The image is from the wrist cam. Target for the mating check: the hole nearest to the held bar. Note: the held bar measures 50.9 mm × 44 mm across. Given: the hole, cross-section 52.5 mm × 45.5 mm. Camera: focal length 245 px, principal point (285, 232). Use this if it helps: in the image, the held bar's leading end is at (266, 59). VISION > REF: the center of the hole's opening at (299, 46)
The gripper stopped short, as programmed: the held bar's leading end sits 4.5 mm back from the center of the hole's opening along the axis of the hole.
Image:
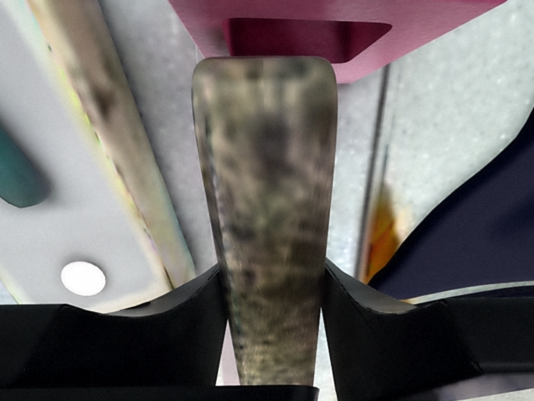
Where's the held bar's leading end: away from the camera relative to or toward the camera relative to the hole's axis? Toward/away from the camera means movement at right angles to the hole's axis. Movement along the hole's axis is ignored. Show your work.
Leading end at (266, 59), hole at (299, 46)
Gap along the axis ≈ 4.5 mm
Pushed straight in, it lands at (265, 44)
Its miss has a component of 2.3 px toward the camera
Scale that way ≈ 0.92 px/mm
Offset = 2.3 / 0.92 = 2.5 mm
Answer: Toward
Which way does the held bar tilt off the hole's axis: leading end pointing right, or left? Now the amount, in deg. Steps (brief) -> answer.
Leading end at (266, 59)
50 mm back along its center line: (271, 189)
If it were straight, that would be at (271, 194)
The difference has a component of 0.8 px left
At about 2.19 px/mm, that's 0.8 / 2.19 = 0.4 mm
Its tail end leans asin(0.4 / 50) = 0° that way
Answer: 0°
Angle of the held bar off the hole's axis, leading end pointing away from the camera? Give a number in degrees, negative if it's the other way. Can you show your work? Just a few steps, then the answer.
If it were straight, the held bar would be seen about 77° from end-on
It's seen about 85° from end-on
Its tail end leans 85 - 77 = 8° away from the camera, so its leading end points toward the camera
Answer: -8
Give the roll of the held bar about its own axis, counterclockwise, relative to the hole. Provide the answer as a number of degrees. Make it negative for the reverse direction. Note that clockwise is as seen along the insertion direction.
7
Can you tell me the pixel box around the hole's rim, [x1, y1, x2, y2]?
[218, 16, 400, 64]
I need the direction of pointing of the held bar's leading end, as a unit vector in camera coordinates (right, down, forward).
[-0.01, -0.86, -0.51]
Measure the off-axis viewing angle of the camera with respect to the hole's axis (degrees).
75°
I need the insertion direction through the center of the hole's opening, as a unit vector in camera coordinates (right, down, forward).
[-0.01, -0.93, -0.37]
